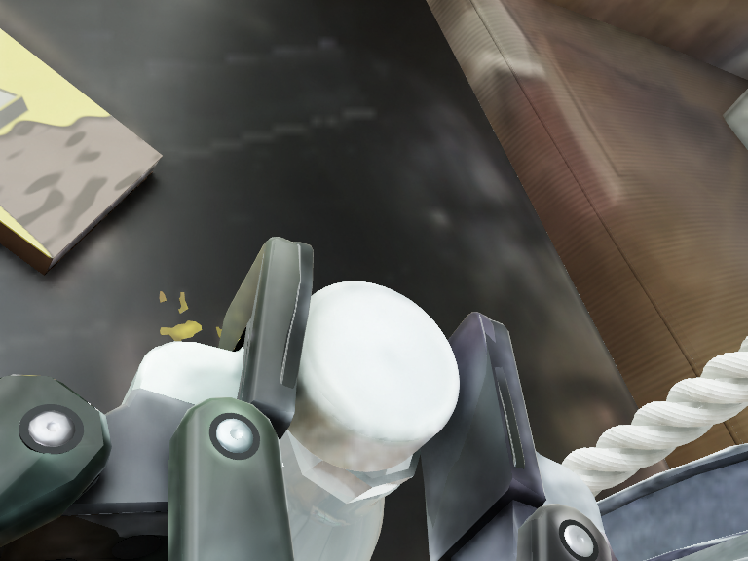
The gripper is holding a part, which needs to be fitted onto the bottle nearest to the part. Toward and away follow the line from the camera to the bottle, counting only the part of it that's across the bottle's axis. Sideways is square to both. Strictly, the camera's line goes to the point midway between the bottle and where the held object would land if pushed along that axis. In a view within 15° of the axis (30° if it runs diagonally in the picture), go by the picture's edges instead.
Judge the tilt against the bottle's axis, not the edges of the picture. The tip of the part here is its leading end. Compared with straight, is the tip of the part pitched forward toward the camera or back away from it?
The tip is pitched back away from the camera.

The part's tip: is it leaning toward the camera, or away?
away

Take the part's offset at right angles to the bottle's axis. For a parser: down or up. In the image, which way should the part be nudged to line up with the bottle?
down

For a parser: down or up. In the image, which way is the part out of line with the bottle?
up

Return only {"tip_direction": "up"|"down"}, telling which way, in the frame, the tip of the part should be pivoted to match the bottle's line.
{"tip_direction": "up"}

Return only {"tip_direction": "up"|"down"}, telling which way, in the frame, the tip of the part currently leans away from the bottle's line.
{"tip_direction": "down"}

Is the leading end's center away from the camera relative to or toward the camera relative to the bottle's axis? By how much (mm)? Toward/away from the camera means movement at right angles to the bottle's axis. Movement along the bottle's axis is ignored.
Toward, 2.9 mm

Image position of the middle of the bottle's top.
(369, 419)

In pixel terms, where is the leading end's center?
(351, 389)

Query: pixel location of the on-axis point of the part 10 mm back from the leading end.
(376, 359)

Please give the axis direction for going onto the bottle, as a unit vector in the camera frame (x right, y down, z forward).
[-0.55, 0.52, 0.65]

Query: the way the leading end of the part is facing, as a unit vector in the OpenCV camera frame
[-0.43, 0.57, 0.70]

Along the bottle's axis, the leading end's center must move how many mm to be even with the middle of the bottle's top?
3.8 mm

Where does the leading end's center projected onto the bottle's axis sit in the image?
(382, 410)

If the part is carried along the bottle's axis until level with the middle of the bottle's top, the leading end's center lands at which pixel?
(339, 398)
